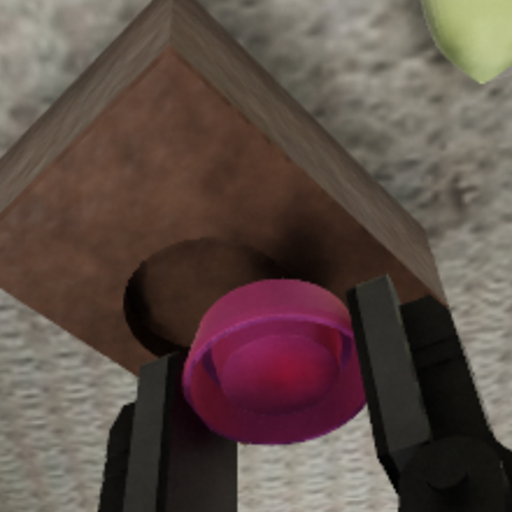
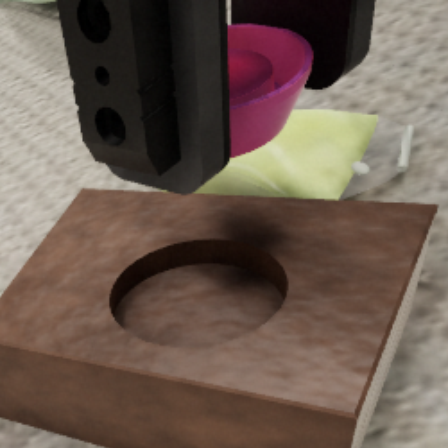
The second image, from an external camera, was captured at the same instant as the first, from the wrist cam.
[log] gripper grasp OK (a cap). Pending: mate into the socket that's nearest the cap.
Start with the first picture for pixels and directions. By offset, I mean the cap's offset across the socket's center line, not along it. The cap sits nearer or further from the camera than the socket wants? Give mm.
Nearer, 13.9 mm.
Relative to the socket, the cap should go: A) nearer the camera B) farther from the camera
B
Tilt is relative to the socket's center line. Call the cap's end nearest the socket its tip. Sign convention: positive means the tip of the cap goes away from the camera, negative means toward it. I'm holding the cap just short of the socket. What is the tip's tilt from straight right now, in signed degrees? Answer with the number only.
-3
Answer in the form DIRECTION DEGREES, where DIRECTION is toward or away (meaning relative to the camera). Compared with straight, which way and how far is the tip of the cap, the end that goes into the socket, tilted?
toward 3
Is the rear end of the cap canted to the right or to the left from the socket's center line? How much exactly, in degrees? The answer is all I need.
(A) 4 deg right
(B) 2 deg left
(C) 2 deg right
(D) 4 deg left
C
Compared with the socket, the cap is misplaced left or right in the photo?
Right
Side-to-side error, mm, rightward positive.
11.1 mm
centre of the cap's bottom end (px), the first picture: (275, 336)
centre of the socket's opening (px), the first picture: (210, 308)
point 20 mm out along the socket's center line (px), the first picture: (211, 381)
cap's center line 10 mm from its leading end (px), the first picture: (281, 382)
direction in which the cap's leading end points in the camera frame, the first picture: [-0.11, -0.73, 0.67]
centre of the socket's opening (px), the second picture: (194, 289)
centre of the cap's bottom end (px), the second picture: (211, 124)
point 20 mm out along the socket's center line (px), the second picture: (191, 202)
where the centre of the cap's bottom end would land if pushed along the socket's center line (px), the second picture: (212, 234)
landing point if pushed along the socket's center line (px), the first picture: (267, 246)
